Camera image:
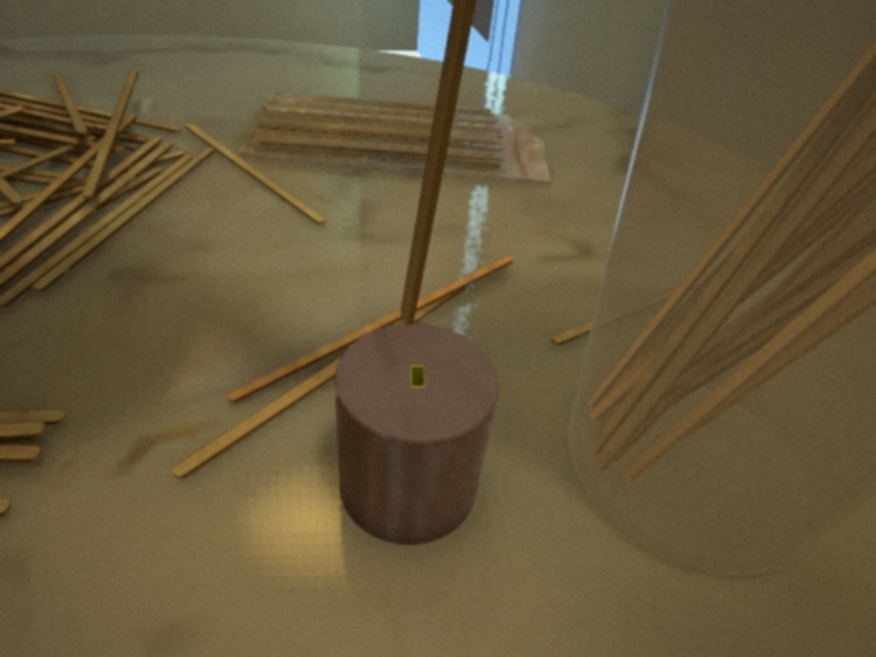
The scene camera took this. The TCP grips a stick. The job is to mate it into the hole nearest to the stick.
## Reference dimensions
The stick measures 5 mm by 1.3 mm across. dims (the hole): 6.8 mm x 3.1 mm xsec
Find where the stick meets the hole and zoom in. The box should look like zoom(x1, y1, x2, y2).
zoom(270, 190, 520, 440)
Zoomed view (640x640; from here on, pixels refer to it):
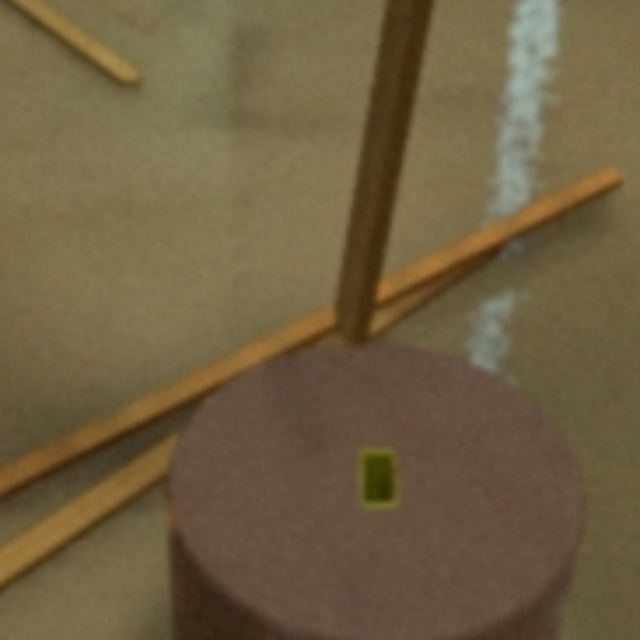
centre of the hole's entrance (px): [378, 477]
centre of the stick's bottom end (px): [348, 338]
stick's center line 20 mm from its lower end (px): [382, 151]
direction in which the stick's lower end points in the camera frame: [-0.17, 0.75, 0.64]
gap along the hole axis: 0.0173 m
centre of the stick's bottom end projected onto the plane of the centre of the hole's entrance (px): [340, 475]
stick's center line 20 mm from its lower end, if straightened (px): [360, 150]
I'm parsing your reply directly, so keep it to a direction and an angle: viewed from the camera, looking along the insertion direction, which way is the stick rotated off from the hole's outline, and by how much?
counterclockwise 21°
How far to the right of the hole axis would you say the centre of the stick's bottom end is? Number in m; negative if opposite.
-0.0037
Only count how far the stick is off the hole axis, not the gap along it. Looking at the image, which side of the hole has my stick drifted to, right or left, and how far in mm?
Left, 3.7 mm
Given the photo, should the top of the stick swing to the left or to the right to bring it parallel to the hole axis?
left
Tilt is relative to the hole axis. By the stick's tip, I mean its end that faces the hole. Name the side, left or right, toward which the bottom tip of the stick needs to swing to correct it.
right
